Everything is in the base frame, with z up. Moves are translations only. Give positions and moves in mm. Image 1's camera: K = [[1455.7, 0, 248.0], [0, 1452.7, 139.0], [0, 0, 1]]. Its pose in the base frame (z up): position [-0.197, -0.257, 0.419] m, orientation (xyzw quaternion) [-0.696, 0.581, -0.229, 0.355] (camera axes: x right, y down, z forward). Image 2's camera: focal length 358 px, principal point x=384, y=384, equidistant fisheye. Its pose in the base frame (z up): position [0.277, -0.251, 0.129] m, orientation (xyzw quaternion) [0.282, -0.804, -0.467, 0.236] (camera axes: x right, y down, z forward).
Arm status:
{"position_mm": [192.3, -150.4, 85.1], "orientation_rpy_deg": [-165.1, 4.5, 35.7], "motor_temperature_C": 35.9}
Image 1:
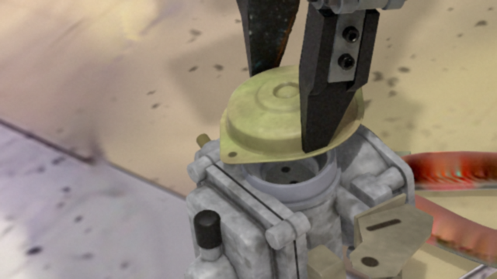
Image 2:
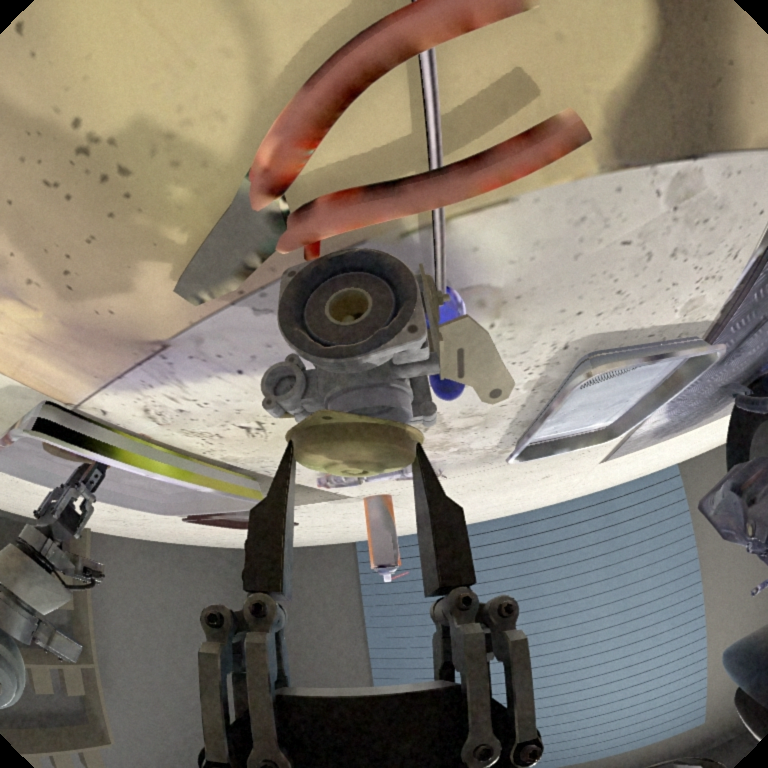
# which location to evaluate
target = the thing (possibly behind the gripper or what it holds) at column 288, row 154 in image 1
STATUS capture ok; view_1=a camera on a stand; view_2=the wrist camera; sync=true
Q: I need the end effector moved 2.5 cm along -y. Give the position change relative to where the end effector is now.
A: [0.0, -25.0, 0.0]
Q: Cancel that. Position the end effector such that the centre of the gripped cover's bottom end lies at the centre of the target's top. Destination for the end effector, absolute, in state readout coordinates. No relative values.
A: [182.6, -150.3, 75.6]
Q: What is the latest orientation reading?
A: [-165.1, 4.5, 35.7]
